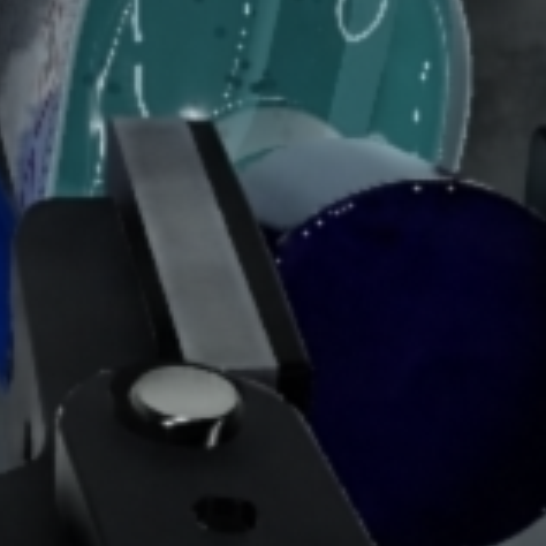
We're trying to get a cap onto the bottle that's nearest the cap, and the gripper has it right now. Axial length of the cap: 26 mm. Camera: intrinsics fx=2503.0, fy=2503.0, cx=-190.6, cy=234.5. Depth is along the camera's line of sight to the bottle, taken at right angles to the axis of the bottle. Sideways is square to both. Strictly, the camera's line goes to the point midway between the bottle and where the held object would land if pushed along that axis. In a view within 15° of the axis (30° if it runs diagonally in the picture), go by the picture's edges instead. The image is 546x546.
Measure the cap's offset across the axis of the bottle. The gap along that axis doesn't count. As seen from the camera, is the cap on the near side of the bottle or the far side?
far

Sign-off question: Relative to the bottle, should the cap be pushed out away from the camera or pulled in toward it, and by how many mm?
In toward the camera, 2 mm
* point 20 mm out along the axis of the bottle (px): [319, 292]

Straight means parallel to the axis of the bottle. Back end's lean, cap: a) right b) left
a

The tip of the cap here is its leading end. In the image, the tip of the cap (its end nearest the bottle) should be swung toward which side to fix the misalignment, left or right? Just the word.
right
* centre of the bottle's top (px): [271, 209]
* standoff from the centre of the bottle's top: 17 mm

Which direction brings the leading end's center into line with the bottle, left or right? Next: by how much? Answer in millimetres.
left, 1 mm

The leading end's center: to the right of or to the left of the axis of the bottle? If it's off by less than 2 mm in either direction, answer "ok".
ok
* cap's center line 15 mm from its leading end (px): [380, 339]
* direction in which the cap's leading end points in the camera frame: [0.00, -0.14, 0.99]
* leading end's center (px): [332, 299]
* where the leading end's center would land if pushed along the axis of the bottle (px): [289, 226]

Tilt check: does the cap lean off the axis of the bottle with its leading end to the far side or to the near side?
far side

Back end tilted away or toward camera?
toward
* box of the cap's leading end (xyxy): [170, 137, 493, 457]
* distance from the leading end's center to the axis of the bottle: 2 mm
